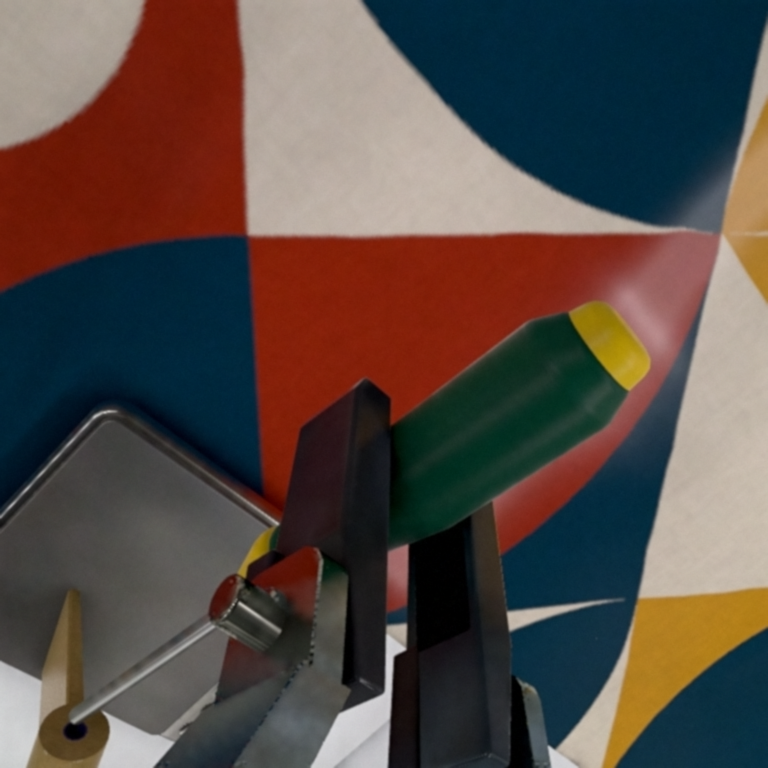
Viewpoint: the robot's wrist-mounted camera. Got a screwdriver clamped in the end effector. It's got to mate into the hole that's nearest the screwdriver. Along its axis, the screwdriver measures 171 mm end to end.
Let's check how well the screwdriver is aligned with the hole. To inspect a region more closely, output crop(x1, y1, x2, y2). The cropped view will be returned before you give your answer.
crop(10, 598, 180, 768)
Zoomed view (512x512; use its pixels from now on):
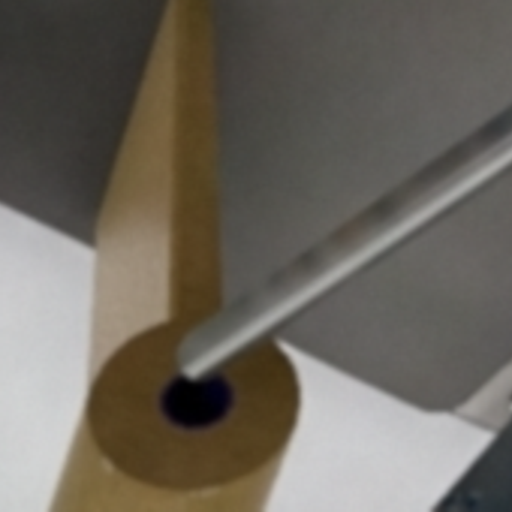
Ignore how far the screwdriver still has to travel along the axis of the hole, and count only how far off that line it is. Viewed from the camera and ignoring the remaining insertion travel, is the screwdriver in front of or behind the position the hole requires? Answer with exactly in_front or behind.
in_front
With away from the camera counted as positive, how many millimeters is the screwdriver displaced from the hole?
-1.1 mm
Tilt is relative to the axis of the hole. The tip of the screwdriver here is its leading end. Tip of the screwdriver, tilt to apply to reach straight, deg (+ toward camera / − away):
16°
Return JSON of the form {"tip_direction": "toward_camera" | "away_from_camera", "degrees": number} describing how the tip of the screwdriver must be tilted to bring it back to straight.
{"tip_direction": "toward_camera", "degrees": 16}
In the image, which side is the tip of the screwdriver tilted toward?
Left
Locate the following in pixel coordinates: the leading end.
[196, 358]
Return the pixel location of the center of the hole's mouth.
[197, 399]
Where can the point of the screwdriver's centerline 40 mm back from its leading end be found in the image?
[455, 178]
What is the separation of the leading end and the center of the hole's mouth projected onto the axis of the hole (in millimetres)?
6.1 mm
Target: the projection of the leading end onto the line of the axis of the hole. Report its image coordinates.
[214, 350]
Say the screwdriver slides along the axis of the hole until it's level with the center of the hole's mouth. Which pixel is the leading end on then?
[179, 407]
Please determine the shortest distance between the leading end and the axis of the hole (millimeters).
1.6 mm
